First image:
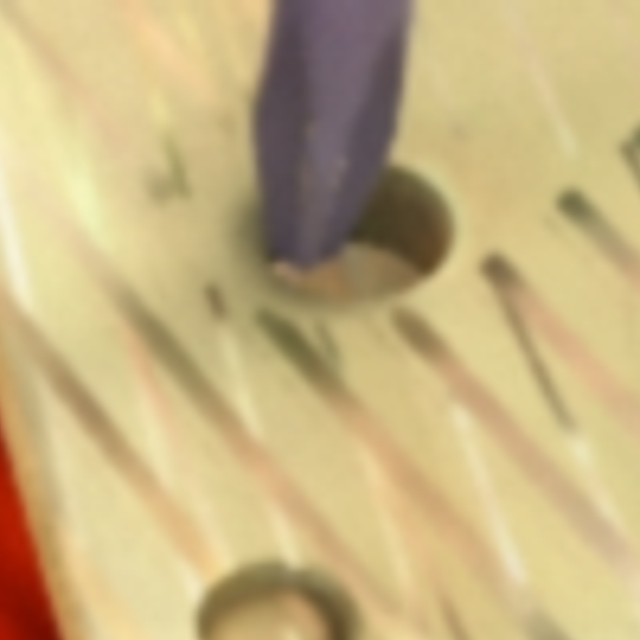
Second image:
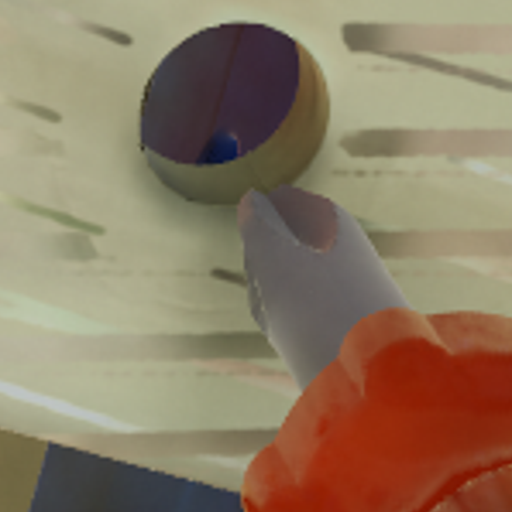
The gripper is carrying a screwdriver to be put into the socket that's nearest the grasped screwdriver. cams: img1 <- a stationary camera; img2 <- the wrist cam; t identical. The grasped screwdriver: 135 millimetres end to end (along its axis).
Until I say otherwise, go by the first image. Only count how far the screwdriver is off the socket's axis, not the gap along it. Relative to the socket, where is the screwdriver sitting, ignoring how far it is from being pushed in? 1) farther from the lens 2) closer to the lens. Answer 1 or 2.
2

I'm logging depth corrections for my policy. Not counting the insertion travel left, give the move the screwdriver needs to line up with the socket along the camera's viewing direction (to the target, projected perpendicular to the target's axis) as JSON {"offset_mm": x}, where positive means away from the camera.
{"offset_mm": 6.3}

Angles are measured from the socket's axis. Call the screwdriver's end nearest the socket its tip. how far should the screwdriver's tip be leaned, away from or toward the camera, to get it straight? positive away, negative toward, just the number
+4°

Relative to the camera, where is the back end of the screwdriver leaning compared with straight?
Away from the camera

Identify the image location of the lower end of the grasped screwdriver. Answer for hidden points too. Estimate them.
[302, 255]

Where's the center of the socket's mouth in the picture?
[355, 226]

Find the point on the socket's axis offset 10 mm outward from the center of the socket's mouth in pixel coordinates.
[371, 126]

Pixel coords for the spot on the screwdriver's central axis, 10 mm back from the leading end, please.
[320, 147]

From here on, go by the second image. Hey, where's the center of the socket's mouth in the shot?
[234, 115]

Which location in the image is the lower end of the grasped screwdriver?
[268, 212]

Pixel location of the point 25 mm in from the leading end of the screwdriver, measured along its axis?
[340, 324]

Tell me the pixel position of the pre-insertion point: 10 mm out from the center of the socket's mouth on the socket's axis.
[265, 162]

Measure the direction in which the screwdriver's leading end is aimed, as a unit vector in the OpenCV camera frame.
[-0.22, -0.16, 0.96]

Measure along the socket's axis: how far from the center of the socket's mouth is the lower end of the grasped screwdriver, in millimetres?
2.8 mm

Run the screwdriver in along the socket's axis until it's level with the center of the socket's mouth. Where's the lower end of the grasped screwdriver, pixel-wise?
[260, 199]

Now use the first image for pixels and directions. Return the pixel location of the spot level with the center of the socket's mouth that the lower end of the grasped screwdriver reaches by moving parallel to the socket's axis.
[299, 282]

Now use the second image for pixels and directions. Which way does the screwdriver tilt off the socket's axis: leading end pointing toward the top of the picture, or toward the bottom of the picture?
Down

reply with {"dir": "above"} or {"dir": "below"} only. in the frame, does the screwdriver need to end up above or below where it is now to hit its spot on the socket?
{"dir": "above"}

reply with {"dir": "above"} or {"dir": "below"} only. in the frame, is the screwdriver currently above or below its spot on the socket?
{"dir": "below"}
